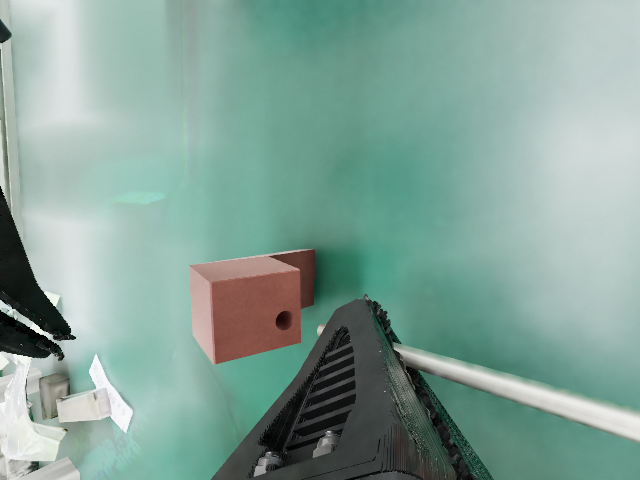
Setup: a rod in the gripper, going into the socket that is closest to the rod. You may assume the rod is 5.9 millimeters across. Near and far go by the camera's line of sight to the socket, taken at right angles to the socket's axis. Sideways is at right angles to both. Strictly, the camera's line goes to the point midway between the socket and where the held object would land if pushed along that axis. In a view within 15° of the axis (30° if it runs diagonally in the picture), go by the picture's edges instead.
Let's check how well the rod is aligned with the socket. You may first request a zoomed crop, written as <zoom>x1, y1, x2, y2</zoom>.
<zoom>260, 270, 370, 380</zoom>
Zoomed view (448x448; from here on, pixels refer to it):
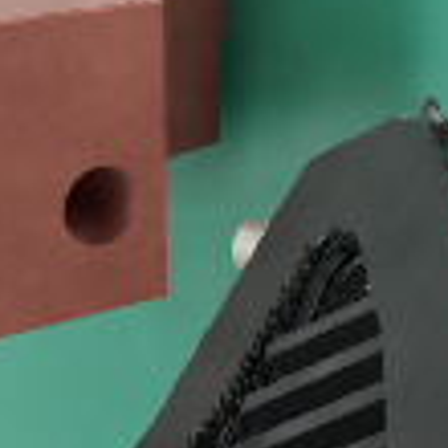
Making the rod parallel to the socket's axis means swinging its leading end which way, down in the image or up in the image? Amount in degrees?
Hard to tell from this view: probably between 26° up and 7° down. A closer look or another angle would help.
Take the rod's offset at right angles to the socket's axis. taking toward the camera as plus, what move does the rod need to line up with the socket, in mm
+10 mm
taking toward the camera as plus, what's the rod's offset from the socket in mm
-10 mm
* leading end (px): (253,245)
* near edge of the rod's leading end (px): (233,232)
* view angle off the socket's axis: 33°
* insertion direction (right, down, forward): [-0.52, -0.13, 0.84]
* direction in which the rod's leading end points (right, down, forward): [-0.53, 0.04, 0.85]
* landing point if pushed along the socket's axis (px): (191,206)
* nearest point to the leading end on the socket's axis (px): (159,246)
